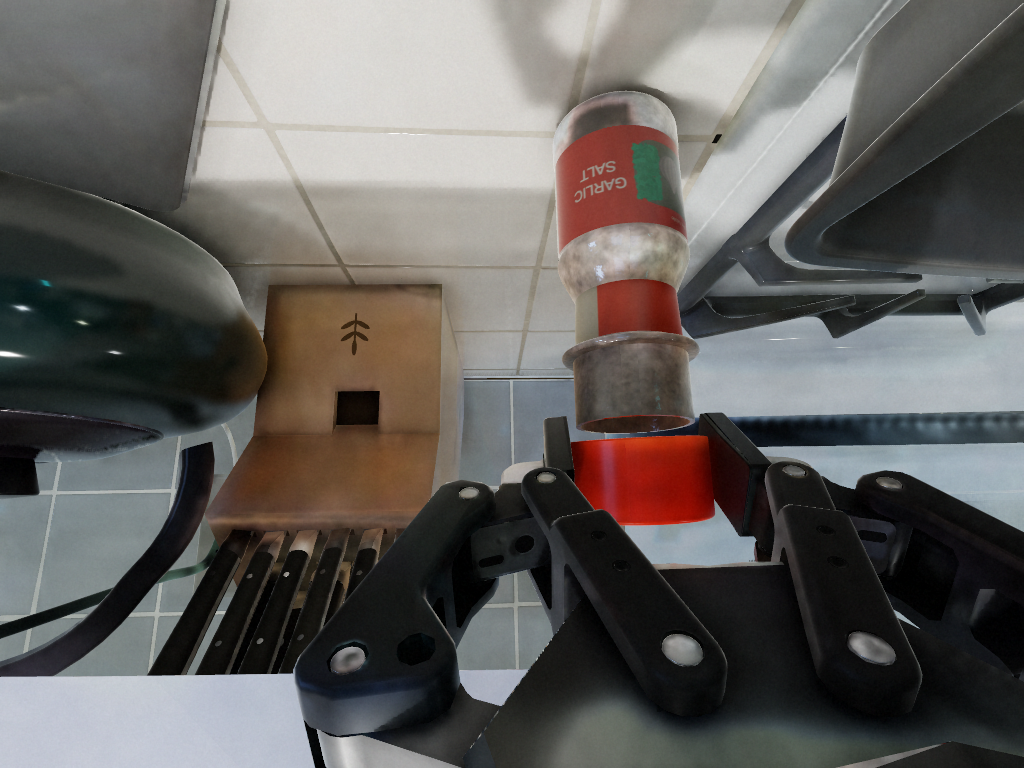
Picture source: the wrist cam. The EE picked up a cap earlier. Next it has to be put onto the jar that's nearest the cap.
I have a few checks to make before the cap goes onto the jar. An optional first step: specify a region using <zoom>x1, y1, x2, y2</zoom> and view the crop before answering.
<zoom>530, 360, 760, 590</zoom>
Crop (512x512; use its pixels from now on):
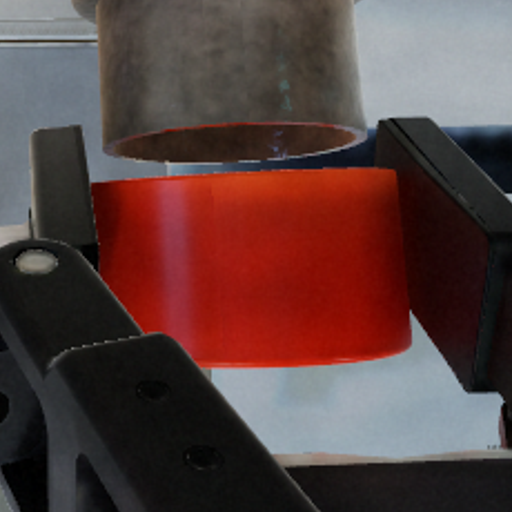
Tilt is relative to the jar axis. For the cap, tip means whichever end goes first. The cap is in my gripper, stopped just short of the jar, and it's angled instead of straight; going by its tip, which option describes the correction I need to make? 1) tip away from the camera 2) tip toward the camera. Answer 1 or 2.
1
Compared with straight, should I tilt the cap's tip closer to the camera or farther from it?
Farther from the camera.
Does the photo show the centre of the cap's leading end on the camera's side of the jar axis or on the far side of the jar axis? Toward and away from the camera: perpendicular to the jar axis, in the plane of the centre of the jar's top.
camera's side
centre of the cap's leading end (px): (234, 177)
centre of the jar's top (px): (232, 145)
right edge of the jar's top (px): (368, 138)
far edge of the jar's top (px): (233, 163)
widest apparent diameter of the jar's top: 265 px
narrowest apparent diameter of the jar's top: 40 px
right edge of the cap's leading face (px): (394, 170)
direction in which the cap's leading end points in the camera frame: [-0.04, -0.99, 0.15]
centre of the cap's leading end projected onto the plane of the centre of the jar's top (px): (231, 139)
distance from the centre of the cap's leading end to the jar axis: 5.9 mm
